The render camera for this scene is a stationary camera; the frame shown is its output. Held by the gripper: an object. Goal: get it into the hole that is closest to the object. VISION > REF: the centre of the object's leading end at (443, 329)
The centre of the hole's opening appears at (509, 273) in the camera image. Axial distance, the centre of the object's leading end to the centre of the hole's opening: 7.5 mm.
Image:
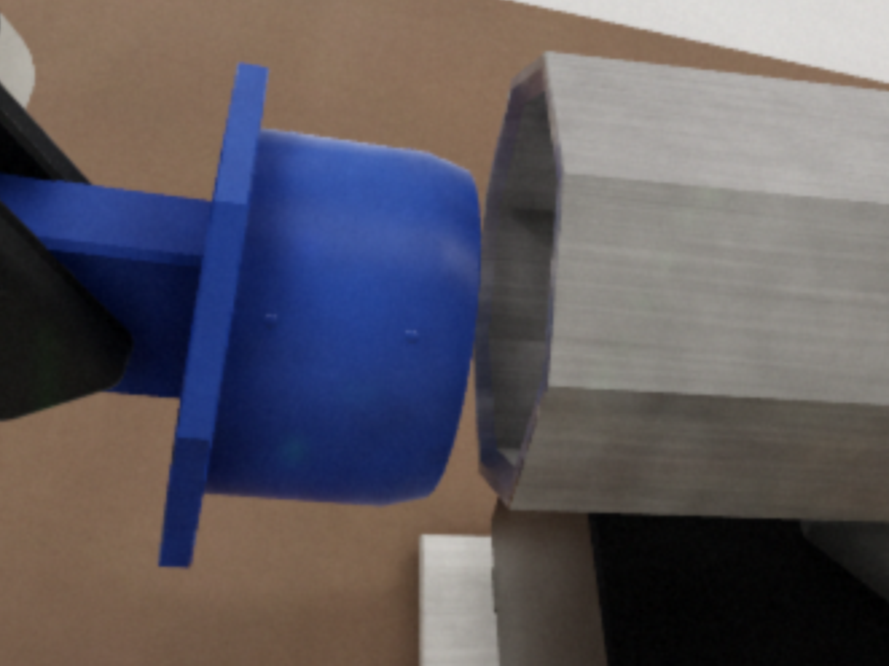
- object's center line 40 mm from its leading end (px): (146, 296)
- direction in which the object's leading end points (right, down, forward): [0.96, 0.15, 0.25]
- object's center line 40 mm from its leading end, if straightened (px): (145, 310)
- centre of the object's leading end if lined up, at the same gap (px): (455, 269)
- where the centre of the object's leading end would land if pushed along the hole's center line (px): (495, 332)

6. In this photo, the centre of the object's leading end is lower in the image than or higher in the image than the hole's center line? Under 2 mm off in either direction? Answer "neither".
lower

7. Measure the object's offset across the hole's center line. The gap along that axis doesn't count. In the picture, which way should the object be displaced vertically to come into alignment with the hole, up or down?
Up

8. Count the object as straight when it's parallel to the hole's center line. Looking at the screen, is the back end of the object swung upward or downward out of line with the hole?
upward

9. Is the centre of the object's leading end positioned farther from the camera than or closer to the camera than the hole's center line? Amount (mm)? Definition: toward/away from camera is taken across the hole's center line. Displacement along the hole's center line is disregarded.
farther, 7.7 mm

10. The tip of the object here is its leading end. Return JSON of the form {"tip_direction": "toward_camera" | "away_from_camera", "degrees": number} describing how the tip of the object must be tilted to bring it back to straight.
{"tip_direction": "toward_camera", "degrees": 3}

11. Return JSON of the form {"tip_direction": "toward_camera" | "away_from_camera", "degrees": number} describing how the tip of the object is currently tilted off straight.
{"tip_direction": "away_from_camera", "degrees": 3}
